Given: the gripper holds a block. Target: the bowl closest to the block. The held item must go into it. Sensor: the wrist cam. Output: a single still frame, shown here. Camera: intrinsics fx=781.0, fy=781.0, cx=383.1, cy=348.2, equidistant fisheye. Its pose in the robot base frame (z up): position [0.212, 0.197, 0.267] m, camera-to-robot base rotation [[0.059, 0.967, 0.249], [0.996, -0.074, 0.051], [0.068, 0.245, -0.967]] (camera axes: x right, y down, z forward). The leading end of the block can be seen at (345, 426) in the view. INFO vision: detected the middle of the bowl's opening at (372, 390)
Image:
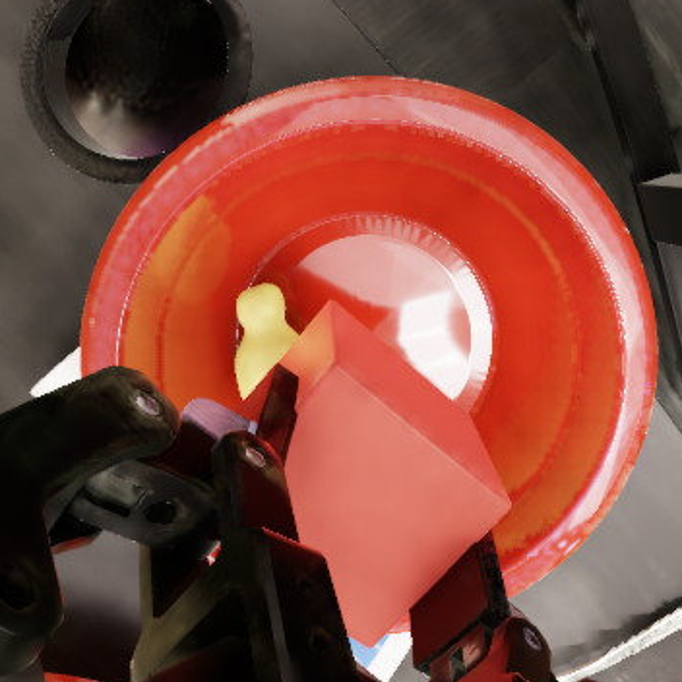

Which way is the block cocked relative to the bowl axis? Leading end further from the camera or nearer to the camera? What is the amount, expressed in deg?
Nearer, 4.4°
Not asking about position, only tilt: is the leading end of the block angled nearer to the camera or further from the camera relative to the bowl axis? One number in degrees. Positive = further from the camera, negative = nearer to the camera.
-4.4
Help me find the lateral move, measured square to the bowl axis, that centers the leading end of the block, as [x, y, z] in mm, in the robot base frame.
[-0.7, 8.5, 0.0]
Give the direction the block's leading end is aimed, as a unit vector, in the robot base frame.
[-0.08, 0.01, -1.00]
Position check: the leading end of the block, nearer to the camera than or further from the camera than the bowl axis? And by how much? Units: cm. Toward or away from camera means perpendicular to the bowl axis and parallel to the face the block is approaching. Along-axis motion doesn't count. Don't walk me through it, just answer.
0.0 cm
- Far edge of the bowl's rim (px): (398, 606)
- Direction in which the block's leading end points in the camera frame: [-0.07, -0.32, 0.95]
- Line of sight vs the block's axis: 24.3°
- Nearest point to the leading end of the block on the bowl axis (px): (378, 421)
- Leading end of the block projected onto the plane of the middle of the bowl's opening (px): (343, 395)
